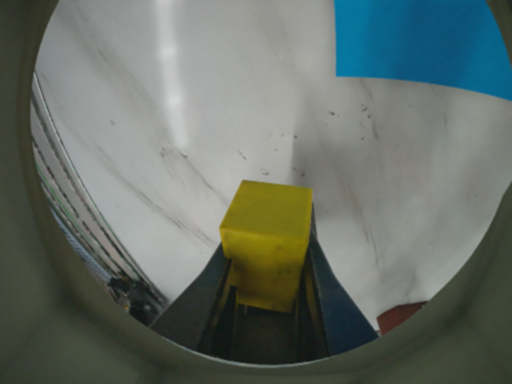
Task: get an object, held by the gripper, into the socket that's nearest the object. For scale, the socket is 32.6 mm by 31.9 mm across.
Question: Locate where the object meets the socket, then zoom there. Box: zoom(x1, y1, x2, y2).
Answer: zoom(200, 170, 380, 350)
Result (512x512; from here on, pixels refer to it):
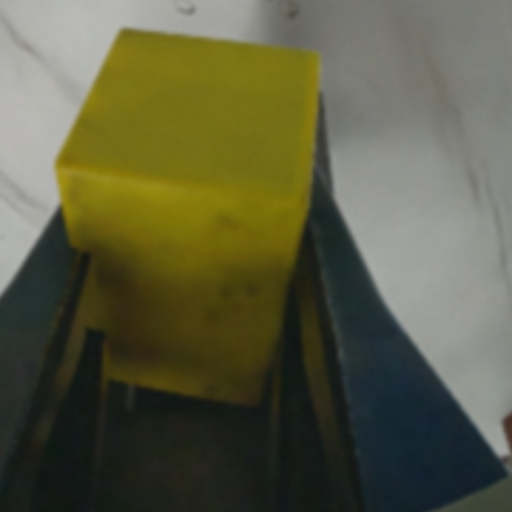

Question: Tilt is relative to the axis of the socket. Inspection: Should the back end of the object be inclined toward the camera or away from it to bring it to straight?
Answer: The back end should be inclined 7° toward the camera.

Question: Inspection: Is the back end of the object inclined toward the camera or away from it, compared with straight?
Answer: The back end is inclined 7° away from the camera.

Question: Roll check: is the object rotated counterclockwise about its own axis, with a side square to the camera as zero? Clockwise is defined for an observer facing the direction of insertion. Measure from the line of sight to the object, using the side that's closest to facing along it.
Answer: no

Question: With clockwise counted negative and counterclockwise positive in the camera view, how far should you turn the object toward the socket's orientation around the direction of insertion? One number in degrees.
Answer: +9°

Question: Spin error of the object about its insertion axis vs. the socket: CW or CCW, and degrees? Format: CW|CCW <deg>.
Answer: CW 9

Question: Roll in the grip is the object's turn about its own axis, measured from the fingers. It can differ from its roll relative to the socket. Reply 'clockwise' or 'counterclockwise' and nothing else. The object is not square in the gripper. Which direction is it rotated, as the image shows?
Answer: clockwise

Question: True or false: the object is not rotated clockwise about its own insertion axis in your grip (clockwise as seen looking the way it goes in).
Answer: False

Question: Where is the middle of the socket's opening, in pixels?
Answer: (214, 340)

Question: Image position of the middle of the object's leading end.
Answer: (193, 327)

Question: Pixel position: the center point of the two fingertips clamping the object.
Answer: (199, 191)

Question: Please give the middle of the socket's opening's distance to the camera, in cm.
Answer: 13.5 cm

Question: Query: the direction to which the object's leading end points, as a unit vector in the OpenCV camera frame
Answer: [0.02, 0.79, 0.61]

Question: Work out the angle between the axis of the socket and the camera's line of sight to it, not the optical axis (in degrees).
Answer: 21°

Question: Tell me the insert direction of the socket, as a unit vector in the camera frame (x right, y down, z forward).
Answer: [0.02, 0.70, 0.71]

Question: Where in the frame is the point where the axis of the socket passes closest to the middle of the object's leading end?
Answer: (216, 327)

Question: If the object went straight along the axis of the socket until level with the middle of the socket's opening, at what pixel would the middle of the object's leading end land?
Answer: (192, 340)

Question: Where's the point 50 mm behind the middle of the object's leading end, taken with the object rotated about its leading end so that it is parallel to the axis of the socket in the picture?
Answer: (201, 182)

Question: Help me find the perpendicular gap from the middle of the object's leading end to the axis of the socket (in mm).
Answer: 4.4 mm
